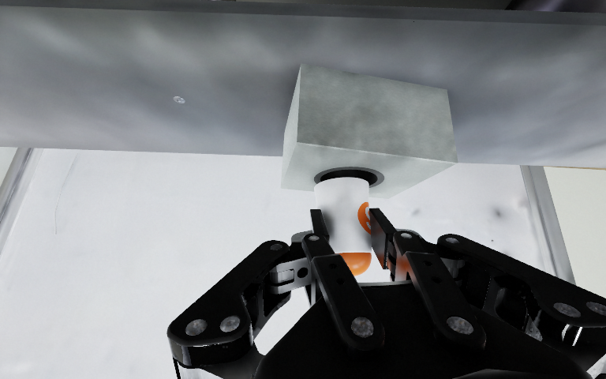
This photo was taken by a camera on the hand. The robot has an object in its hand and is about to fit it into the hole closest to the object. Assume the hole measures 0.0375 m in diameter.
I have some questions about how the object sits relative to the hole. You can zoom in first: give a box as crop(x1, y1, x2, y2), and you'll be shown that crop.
crop(270, 140, 420, 290)
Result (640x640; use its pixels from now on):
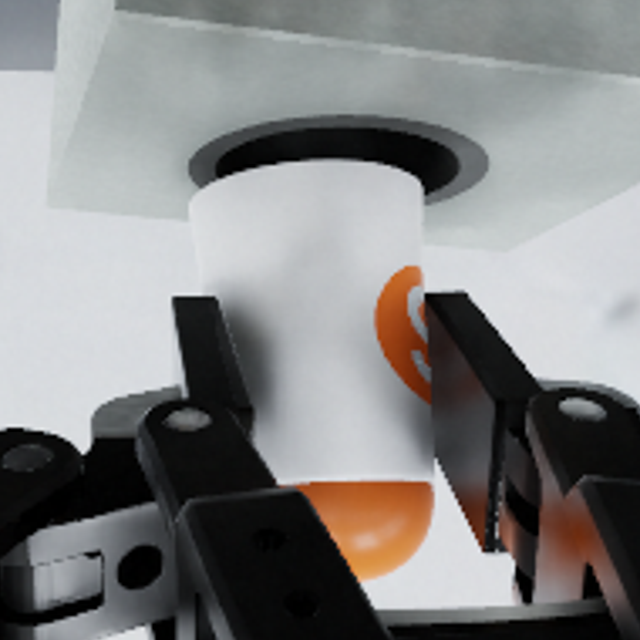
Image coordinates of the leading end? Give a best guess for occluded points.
[303, 202]
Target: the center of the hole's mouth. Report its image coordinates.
[335, 172]
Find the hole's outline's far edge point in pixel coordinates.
[334, 209]
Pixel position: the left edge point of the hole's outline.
[215, 173]
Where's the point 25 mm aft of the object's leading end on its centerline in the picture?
[317, 358]
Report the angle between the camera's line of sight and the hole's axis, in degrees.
70
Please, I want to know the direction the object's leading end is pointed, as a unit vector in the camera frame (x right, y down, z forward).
[-0.03, -0.95, 0.32]
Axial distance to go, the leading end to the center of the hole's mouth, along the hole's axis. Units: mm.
3.8 mm
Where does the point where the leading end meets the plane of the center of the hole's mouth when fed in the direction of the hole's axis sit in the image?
[303, 179]
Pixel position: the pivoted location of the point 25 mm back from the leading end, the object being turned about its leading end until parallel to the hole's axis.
[304, 358]
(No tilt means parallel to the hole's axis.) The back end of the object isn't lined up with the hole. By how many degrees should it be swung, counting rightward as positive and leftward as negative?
-4°
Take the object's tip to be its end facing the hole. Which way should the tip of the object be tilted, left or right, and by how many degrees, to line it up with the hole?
Right, 4 degrees
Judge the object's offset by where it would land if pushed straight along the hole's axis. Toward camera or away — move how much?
3.1 mm toward the camera.
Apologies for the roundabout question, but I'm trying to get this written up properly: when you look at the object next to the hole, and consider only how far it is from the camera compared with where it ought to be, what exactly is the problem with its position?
It's too far from the camera
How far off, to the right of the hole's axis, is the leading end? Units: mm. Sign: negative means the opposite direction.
-4.9
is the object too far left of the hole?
yes
